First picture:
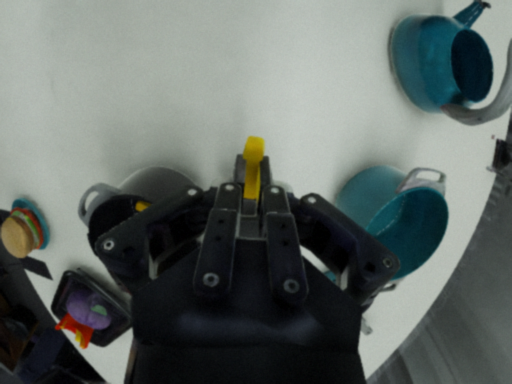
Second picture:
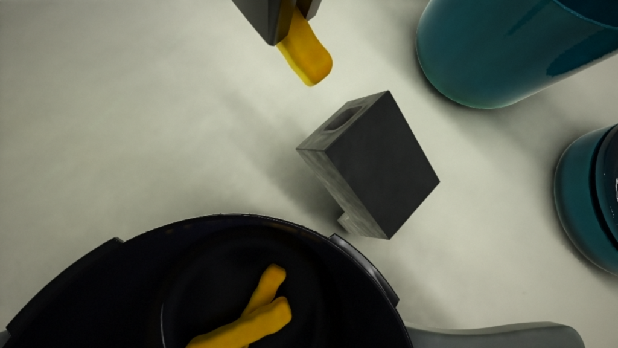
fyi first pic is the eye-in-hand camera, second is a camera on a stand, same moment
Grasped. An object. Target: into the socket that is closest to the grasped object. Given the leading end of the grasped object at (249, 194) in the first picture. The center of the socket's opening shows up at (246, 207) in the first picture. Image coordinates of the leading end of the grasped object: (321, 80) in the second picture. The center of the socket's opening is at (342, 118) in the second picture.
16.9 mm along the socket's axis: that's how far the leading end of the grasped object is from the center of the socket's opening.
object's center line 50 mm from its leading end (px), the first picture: (254, 145)
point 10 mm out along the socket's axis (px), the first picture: (246, 200)
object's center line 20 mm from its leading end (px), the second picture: (291, 31)
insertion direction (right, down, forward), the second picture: [0.59, 0.73, 0.35]
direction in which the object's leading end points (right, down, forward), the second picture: [0.56, 0.74, 0.38]
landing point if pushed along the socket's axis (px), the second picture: (344, 116)
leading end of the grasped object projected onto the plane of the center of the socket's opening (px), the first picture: (248, 207)
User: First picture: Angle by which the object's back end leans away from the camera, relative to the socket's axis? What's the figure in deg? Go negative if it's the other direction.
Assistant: -2
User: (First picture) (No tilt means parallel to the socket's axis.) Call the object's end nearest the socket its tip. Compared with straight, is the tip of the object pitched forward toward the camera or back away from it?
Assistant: The tip is pitched back away from the camera.
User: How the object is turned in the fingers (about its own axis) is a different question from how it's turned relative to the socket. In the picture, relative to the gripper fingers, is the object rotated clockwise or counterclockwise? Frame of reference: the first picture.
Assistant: It's rotated clockwise.
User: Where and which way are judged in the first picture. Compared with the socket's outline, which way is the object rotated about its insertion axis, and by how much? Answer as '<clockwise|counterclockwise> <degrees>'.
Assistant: clockwise 9
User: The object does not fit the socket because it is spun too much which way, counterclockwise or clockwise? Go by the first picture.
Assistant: clockwise
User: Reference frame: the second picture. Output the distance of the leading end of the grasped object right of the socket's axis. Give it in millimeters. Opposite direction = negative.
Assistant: 1.5
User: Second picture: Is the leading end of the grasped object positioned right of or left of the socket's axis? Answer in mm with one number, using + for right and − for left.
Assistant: 1.5
